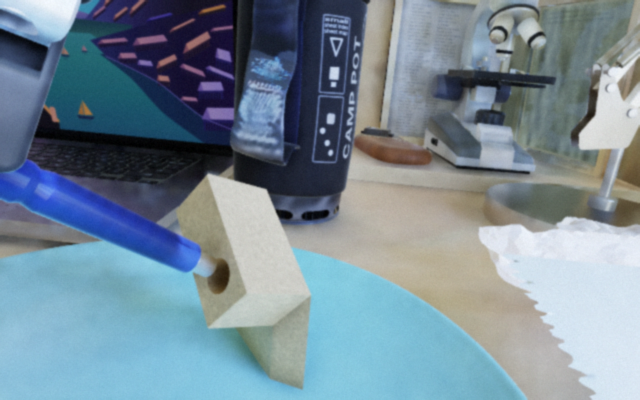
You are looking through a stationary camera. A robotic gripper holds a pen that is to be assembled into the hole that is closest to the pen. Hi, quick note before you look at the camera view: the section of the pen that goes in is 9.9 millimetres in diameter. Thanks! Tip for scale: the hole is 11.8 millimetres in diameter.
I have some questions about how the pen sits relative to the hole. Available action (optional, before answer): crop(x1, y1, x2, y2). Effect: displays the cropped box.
crop(110, 210, 250, 350)
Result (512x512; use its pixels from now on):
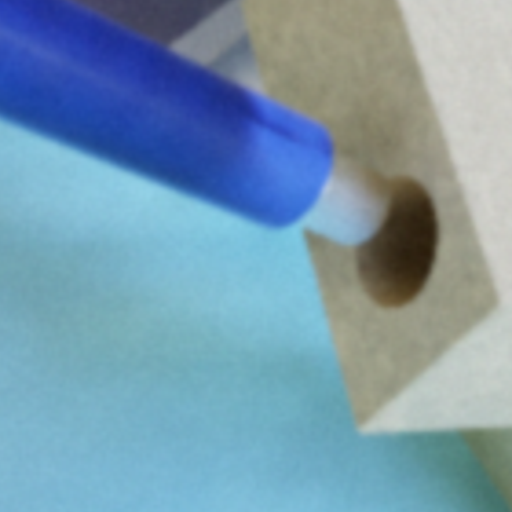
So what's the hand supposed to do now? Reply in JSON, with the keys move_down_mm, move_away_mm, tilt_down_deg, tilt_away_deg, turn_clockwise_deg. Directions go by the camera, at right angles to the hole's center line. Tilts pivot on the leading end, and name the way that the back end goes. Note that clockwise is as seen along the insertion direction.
{"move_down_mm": 2.5, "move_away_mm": -1.8, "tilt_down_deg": 15, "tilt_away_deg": 5, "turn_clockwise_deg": 0}
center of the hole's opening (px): [395, 241]
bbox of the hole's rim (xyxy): [355, 175, 437, 309]
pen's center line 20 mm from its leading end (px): [188, 132]
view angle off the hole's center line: 53 degrees
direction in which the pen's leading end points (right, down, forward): [0.53, 0.43, 0.73]
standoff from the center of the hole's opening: 2 mm
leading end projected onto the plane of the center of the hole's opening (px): [386, 212]
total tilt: 16 degrees
